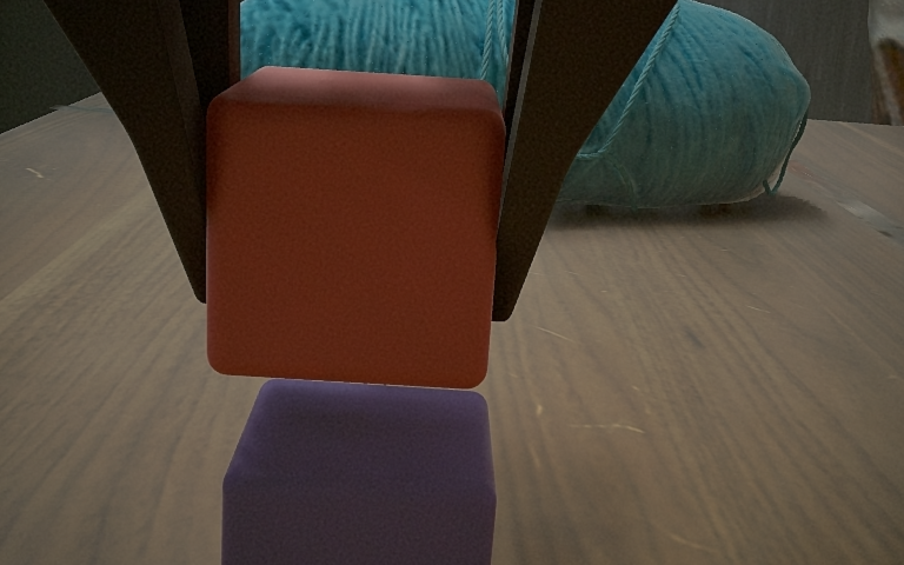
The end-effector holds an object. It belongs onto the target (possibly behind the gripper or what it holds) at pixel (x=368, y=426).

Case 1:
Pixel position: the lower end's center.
(356, 341)

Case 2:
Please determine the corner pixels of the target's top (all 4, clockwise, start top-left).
(264, 373), (485, 387), (495, 490), (223, 473)

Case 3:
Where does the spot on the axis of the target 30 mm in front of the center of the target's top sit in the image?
(378, 252)

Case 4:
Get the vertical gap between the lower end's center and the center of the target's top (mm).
14.1 mm

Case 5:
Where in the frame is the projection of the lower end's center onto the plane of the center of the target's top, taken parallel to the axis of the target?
(352, 419)

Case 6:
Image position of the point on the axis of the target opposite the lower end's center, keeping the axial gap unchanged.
(372, 346)

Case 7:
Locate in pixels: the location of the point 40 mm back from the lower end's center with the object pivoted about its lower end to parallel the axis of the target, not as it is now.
(368, 96)

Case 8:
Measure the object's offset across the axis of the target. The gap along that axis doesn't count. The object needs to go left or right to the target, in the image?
Right

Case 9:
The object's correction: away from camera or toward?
Toward the camera.

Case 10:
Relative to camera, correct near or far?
Near

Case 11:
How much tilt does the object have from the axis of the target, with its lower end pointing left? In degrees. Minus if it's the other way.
-1

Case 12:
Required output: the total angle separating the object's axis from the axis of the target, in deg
1°
